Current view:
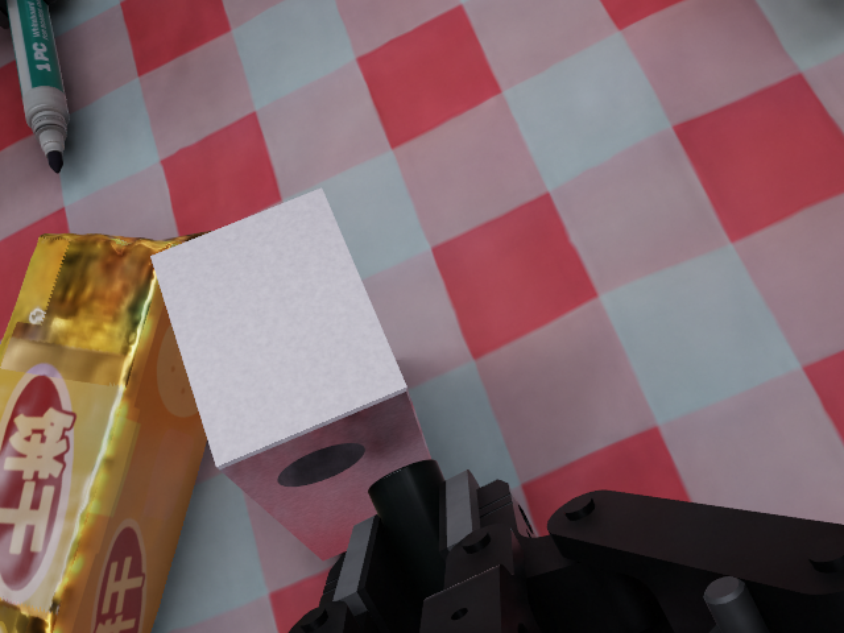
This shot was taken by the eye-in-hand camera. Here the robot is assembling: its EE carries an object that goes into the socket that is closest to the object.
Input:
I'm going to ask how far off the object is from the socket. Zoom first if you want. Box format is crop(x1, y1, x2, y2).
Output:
crop(150, 273, 510, 633)
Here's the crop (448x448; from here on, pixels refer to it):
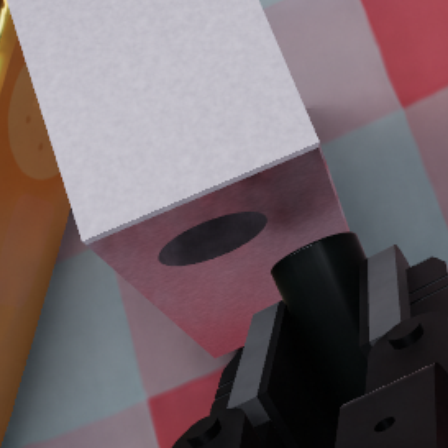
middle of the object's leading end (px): (313, 252)
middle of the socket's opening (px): (213, 239)
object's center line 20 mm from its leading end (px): (360, 361)
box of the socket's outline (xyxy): [158, 211, 266, 266]
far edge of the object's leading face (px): (315, 261)
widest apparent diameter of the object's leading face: 94 px
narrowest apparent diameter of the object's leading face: 20 px
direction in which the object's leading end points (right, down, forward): [-0.40, -0.85, 0.35]
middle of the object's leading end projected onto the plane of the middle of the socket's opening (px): (300, 220)

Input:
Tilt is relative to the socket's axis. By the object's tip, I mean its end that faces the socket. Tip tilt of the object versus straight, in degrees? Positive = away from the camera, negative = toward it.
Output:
-4°

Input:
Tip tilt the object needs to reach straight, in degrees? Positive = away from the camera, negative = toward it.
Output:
+4°

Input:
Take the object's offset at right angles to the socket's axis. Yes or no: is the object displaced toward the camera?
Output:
No

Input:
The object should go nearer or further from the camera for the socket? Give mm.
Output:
Nearer, 7.6 mm.

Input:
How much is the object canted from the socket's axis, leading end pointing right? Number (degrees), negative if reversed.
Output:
-1

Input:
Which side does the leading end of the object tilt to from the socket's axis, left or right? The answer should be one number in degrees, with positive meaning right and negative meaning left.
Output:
-1
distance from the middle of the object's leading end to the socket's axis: 16.7 mm
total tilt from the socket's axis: 5°
